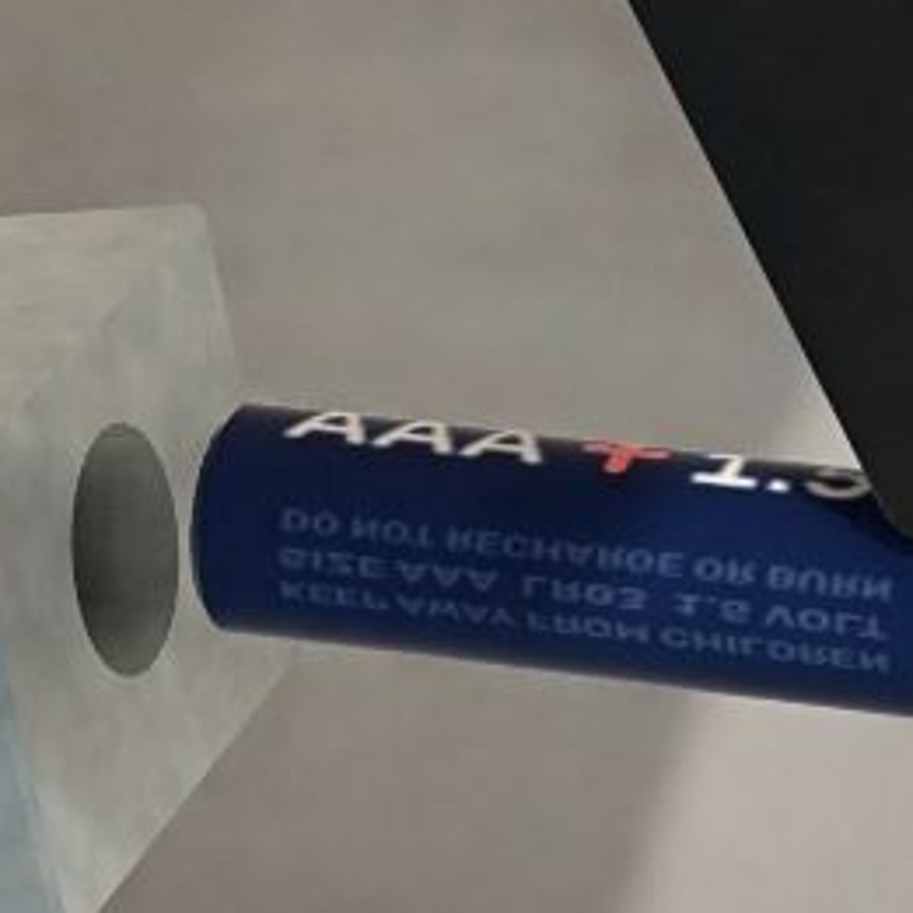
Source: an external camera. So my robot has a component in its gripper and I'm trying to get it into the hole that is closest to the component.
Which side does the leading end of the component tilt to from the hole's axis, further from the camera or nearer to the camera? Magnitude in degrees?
nearer, 4°
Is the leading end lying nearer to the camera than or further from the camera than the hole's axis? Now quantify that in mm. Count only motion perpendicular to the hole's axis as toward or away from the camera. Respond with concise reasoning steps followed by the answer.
Leading end at (227, 515), hole at (126, 550)
Gap along the axis ≈ 5.6 mm
Pushed straight in, it lands at (118, 519)
Its miss has a component of 6.1 px nearer to the camera
Scale that way ≈ 8.91 px/mm
Offset = 6.1 / 8.91 = 0.7 mm
So: nearer, 0.7 mm
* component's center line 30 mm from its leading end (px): (847, 588)
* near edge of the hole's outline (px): (71, 552)
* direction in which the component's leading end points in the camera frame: [-0.91, -0.09, 0.41]
